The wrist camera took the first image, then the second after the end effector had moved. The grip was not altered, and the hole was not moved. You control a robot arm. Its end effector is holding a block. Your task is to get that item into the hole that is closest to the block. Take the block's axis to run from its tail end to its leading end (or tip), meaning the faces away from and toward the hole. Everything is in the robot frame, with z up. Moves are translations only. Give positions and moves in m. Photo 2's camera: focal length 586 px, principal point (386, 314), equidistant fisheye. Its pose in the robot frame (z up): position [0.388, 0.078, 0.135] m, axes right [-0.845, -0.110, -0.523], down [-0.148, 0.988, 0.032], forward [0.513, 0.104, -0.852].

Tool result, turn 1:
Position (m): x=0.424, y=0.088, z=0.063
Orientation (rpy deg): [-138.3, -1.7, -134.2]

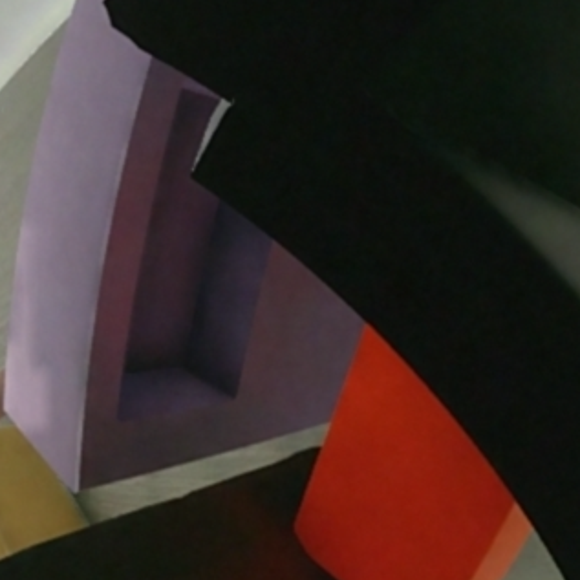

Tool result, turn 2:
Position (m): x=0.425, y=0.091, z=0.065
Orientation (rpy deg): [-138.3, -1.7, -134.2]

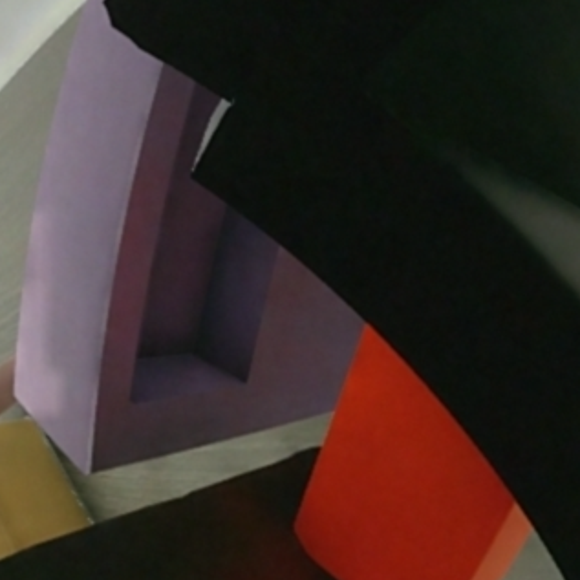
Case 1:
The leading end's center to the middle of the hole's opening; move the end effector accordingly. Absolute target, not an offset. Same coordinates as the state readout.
x=0.452, y=0.074, z=0.074
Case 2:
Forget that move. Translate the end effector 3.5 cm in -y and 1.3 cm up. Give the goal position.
x=0.425, y=0.056, z=0.078
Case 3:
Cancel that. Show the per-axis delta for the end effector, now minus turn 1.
x=0.001, y=0.003, z=0.002
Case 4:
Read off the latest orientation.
[-138.3, -1.7, -134.2]
